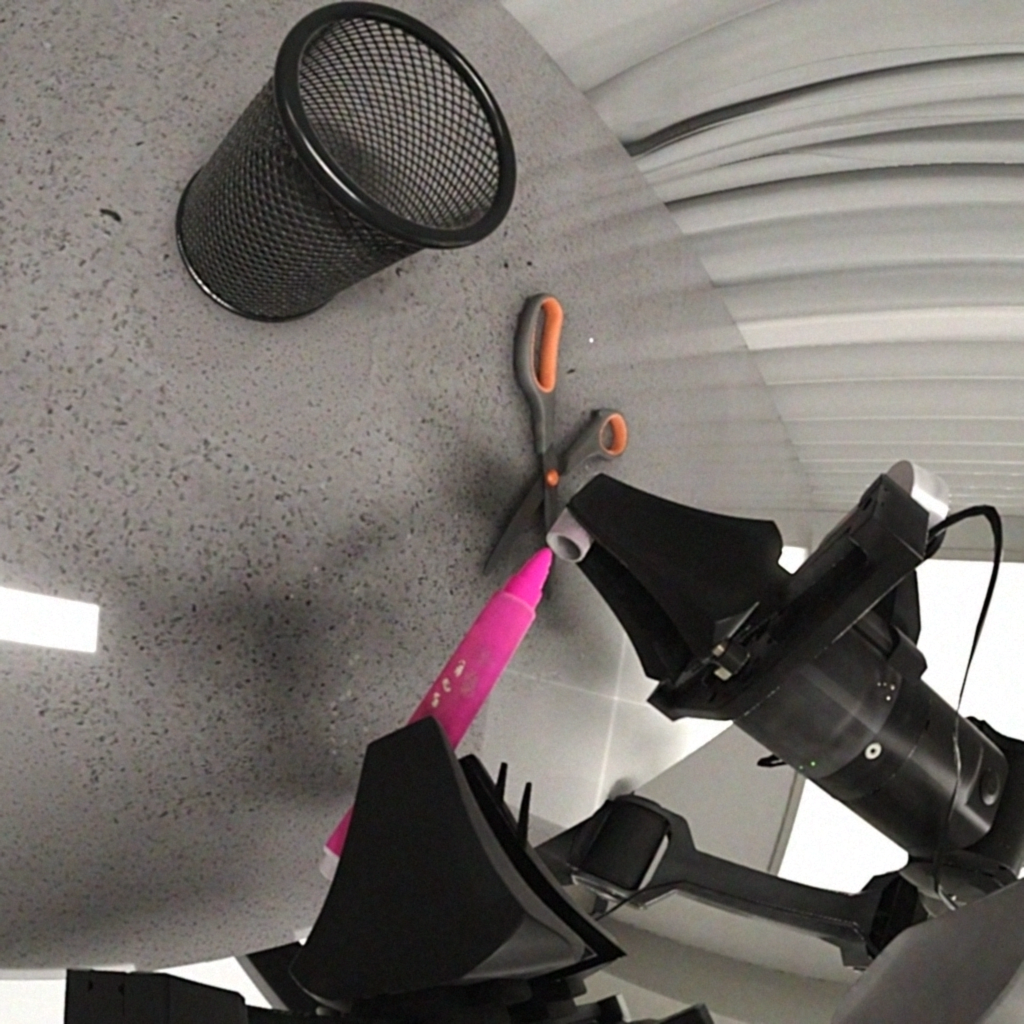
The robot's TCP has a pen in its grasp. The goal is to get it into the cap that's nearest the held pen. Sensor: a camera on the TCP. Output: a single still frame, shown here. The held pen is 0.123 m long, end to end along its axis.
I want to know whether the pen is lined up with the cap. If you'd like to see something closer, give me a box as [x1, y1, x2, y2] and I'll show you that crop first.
[490, 500, 610, 620]
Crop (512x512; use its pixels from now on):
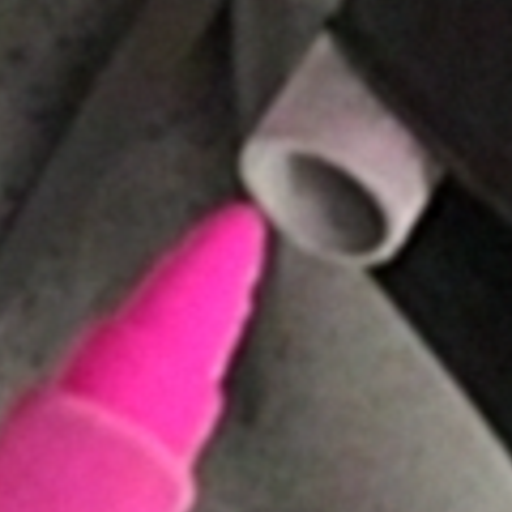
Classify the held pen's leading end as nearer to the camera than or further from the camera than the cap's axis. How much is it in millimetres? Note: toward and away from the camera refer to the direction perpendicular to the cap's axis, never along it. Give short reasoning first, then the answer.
Leading end at (249, 209), cap at (321, 203)
Gap along the axis ≈ 6.7 mm
Pushed straight in, it lands at (288, 151)
Its miss has a component of 25.7 px nearer to the camera
Scale that way ≈ 6.63 px/mm
Offset = 25.7 / 6.63 = 3.9 mm
Final answer: nearer, 3.9 mm
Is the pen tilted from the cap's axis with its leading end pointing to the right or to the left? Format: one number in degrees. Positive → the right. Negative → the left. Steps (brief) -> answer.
Leading end at (249, 209)
20 mm back along its center line: (133, 401)
If it were straight, that would be at (122, 398)
The difference has a component of 10.9 px to the right
At about 13.33 px/mm, that's 10.9 / 13.33 = 0.8 mm
Its tail end leans asin(0.8 / 20) = 2° that way, so its leading end points to the left
Final answer: -2
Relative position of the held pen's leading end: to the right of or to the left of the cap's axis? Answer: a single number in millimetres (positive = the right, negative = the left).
-4.6
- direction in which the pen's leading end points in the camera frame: [0.47, -0.68, 0.57]
